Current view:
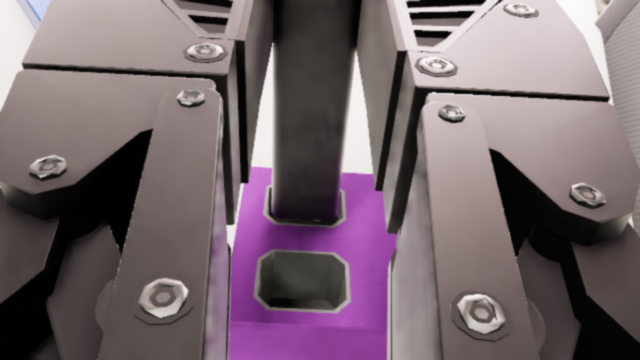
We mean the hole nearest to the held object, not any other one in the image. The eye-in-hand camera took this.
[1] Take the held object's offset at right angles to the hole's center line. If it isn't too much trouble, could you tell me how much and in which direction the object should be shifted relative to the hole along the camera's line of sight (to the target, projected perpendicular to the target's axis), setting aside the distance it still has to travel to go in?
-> 5 mm away from the camera

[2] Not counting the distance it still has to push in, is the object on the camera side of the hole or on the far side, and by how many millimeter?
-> On the camera side, 5 mm.
